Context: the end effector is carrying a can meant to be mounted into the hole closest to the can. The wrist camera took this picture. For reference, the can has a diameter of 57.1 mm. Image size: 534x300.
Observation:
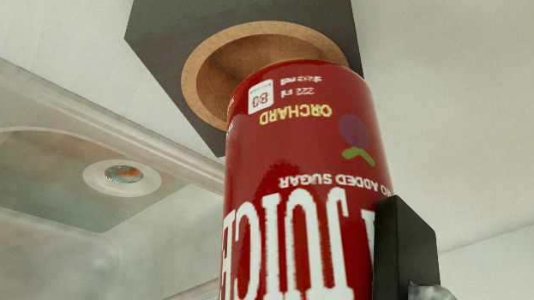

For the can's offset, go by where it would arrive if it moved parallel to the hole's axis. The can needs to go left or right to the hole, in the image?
Left
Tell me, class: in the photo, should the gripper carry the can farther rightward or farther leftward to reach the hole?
It should carry it farther leftward.
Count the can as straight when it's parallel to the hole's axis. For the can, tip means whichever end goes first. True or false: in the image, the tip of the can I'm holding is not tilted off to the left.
True
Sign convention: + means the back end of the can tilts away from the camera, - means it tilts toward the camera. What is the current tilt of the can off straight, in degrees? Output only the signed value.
+2.6
